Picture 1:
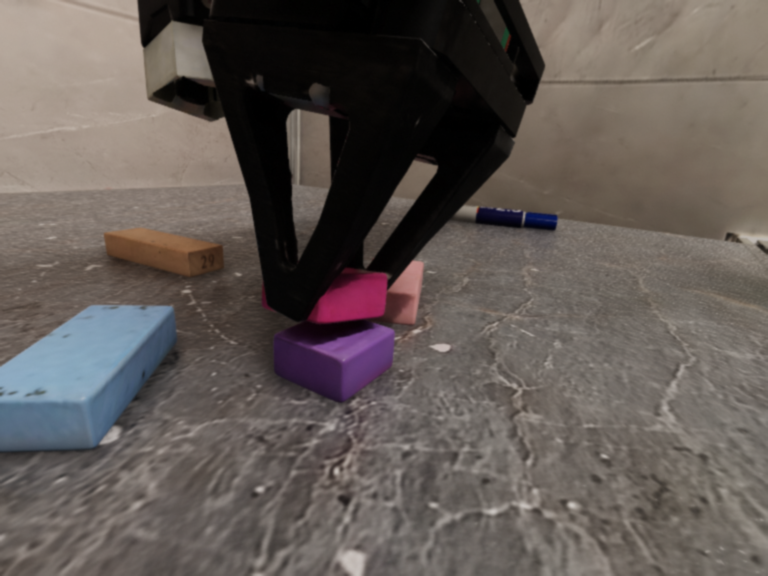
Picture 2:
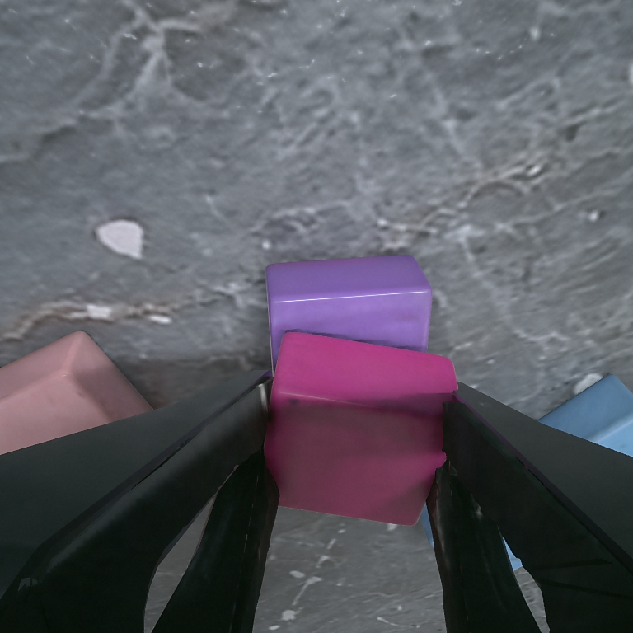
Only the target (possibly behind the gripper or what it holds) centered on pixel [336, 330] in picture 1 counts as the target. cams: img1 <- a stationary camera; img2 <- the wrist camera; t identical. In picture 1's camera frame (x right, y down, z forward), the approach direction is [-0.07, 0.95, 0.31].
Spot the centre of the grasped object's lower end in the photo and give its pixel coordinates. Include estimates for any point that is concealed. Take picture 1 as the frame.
[323, 312]
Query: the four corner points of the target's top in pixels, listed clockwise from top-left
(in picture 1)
[271, 333], [330, 308], [396, 328], [343, 361]
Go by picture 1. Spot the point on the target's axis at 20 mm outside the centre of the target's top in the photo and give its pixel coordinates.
[338, 274]
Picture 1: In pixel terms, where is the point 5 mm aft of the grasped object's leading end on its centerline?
[324, 298]
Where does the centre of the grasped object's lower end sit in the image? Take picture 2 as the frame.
[353, 401]
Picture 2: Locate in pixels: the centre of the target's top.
[351, 360]
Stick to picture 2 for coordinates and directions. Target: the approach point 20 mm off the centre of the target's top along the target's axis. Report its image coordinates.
[372, 433]
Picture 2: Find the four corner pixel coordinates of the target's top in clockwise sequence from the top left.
[267, 299], [435, 287], [422, 412], [276, 425]
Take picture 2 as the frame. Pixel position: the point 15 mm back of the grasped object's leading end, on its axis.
[351, 465]
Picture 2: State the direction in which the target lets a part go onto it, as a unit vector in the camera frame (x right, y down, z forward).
[-0.12, -0.52, 0.85]
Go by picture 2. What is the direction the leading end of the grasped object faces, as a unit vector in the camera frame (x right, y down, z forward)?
[0.08, -0.60, 0.80]
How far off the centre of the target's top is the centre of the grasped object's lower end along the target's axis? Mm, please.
4.8 mm
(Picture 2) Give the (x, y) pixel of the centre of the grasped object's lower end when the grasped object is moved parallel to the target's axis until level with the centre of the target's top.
[349, 386]
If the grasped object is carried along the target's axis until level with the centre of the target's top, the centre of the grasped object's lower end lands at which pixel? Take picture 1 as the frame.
[323, 325]
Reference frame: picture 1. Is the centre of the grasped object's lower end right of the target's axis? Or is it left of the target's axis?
Left
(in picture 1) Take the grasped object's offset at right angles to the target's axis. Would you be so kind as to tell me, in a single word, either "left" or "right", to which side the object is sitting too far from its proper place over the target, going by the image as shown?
left
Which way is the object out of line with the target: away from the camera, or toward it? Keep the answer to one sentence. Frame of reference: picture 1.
It is out of line away from the camera.
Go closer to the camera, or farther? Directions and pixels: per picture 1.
Closer.
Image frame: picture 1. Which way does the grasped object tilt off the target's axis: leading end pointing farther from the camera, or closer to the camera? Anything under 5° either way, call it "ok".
Closer
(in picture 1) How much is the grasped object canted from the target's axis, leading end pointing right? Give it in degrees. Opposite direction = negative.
-3
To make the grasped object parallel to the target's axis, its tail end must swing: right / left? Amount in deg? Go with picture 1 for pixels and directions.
Left, 3°
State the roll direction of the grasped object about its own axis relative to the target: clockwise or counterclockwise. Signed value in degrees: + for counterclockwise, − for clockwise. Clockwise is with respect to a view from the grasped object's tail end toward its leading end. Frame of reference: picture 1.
-9
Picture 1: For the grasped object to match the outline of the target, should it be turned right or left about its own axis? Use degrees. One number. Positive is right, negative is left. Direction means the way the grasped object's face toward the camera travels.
+9
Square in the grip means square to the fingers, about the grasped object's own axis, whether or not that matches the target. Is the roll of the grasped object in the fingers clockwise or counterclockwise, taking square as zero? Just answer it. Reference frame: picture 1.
Clockwise
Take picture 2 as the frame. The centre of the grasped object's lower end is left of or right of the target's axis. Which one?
Left
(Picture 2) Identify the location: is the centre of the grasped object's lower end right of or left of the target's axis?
Left
